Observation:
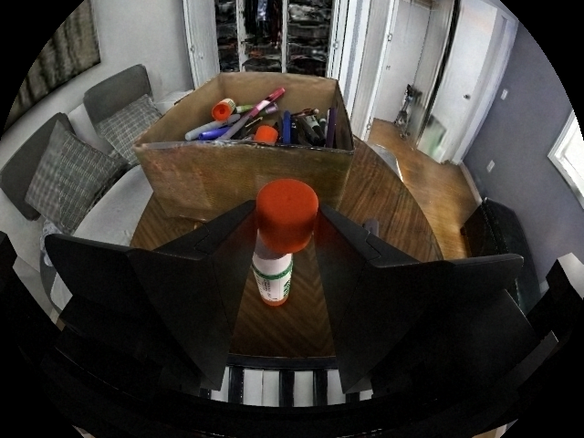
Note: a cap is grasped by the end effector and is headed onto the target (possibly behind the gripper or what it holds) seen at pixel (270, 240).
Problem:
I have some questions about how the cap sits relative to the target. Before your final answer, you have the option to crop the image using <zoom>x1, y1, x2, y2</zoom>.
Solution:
<zoom>230, 170, 370, 310</zoom>
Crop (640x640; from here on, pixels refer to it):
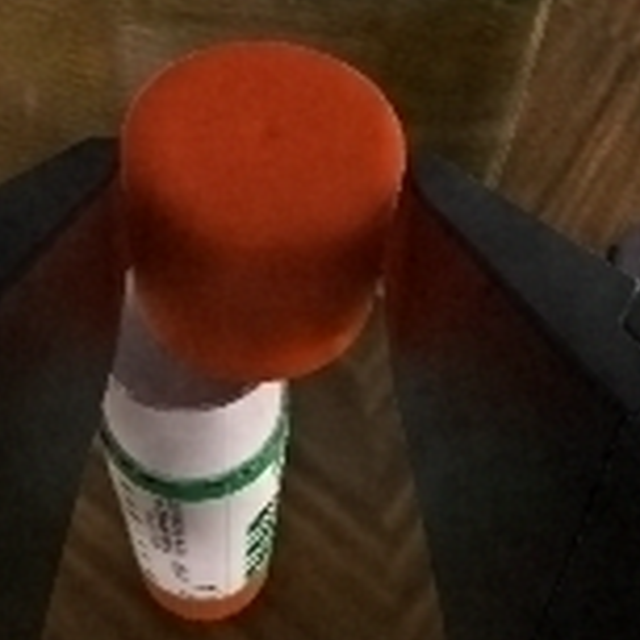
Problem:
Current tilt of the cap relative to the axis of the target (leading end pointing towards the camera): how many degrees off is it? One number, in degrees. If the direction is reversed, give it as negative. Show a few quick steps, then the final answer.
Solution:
If it were straight, the cap would be seen about 33° from end-on
It's seen about 34° from end-on
Its top leans 34 - 33 = 1° away from the camera, so its leading end points towards the camera
Final answer: +1
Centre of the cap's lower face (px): (254, 276)
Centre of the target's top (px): (186, 322)
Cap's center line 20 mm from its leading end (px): (262, 154)
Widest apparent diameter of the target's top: 202 px
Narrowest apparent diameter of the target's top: 172 px
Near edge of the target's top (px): (185, 414)
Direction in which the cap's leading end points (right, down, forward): [-0.06, 0.60, 0.80]
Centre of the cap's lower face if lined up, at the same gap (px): (184, 284)
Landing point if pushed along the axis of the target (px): (252, 314)
